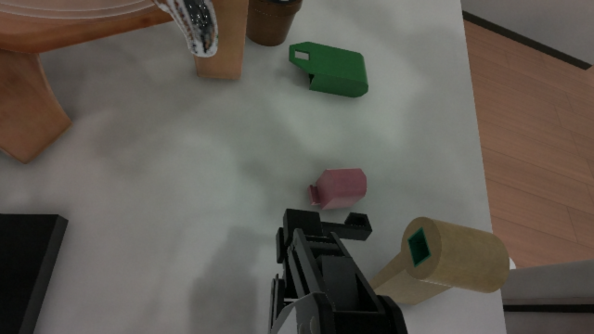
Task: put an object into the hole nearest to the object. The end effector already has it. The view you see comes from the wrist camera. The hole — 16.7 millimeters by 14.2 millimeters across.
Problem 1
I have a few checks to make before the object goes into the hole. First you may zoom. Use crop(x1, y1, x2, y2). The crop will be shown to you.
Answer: crop(300, 144, 490, 334)
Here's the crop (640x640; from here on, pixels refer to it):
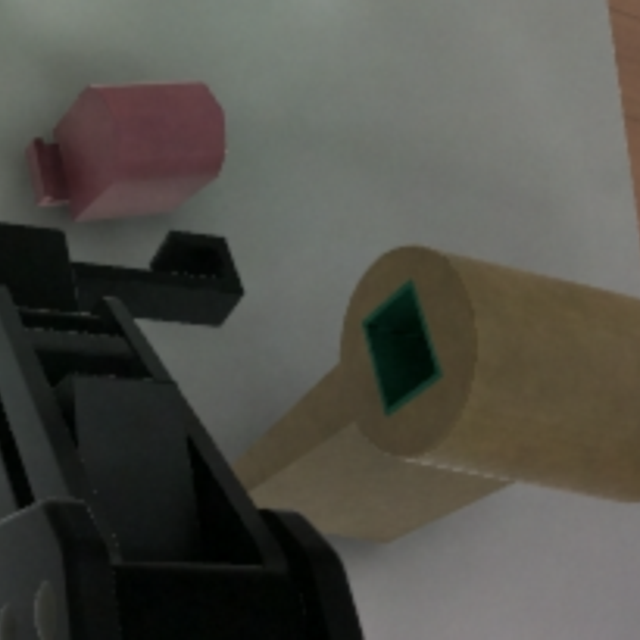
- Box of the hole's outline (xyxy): [365, 286, 437, 409]

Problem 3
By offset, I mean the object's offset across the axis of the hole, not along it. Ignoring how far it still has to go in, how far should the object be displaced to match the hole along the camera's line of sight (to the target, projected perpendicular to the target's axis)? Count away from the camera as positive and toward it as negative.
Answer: -2.3 mm

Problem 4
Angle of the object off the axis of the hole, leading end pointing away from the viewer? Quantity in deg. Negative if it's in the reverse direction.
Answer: 4
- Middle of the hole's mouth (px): [399, 347]
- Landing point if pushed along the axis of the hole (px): [394, 320]

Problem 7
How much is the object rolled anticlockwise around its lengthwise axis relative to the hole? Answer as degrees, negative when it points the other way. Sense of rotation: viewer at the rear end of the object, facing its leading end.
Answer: 6

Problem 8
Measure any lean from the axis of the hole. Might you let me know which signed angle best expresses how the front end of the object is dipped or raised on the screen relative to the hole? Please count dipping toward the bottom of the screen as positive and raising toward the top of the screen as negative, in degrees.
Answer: -6°
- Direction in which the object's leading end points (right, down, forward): [0.96, 0.16, 0.24]
